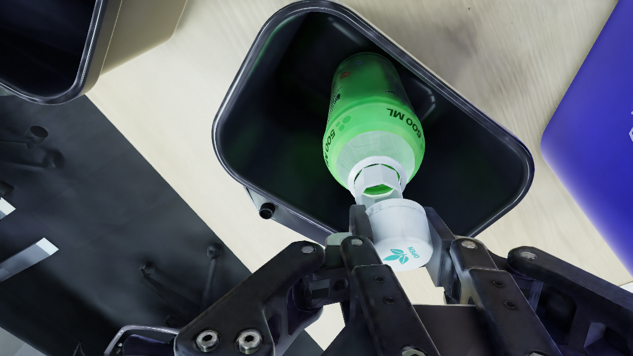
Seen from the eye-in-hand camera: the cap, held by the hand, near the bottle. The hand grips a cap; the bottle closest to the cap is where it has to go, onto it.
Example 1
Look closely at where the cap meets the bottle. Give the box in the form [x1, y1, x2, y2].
[320, 140, 470, 290]
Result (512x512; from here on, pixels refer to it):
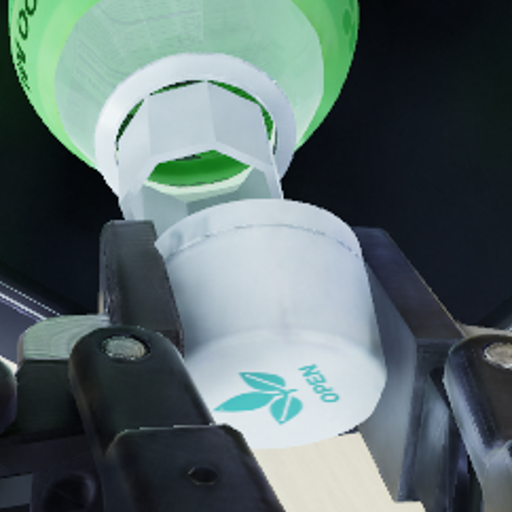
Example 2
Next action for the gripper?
Swing the cap's back end 15° toward the viewer, pivoting on its leading end. Shift the cap 5.5 mm to the left and 2.6 mm toward the viewer. Then guide it straight on.
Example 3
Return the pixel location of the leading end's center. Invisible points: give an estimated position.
x=250, y=264
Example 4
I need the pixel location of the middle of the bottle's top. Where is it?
x=203, y=211
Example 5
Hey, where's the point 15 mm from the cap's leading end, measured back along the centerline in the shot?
x=264, y=357
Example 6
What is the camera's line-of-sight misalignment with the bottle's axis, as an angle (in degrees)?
36
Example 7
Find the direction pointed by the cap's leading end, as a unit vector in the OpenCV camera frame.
[0.04, -0.73, 0.68]
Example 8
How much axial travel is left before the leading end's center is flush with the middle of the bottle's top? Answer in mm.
10.3 mm
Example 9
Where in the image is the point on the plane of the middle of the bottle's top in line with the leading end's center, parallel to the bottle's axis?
x=242, y=220
